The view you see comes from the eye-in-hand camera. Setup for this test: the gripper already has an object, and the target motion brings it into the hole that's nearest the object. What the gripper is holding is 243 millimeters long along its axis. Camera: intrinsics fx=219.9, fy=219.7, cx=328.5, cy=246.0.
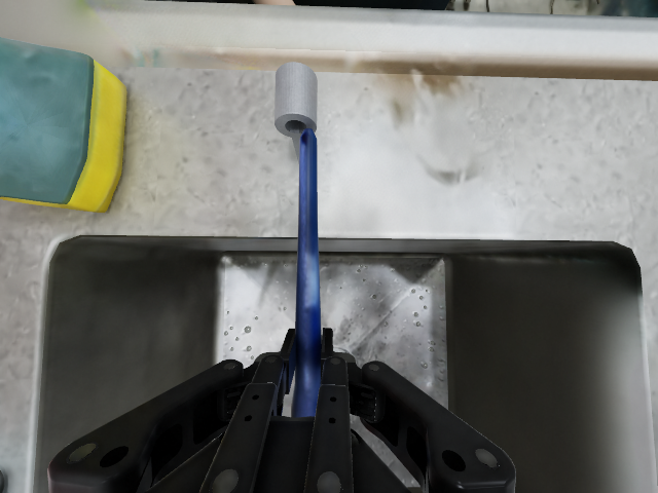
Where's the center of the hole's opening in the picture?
(295, 127)
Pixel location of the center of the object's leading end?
(308, 130)
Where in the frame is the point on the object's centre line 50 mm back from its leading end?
(308, 219)
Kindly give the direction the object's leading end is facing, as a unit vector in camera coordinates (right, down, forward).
[0.01, -0.99, -0.17]
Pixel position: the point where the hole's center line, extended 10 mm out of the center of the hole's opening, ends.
(295, 144)
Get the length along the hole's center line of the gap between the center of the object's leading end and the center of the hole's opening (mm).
1.7 mm
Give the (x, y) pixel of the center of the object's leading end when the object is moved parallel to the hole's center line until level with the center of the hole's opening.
(308, 127)
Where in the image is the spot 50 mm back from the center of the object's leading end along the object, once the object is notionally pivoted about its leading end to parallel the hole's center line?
(307, 218)
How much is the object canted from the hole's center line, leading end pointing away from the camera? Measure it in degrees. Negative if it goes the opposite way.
-13
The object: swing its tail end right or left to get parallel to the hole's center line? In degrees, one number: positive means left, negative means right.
1
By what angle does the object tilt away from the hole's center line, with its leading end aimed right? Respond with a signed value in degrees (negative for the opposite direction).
-1
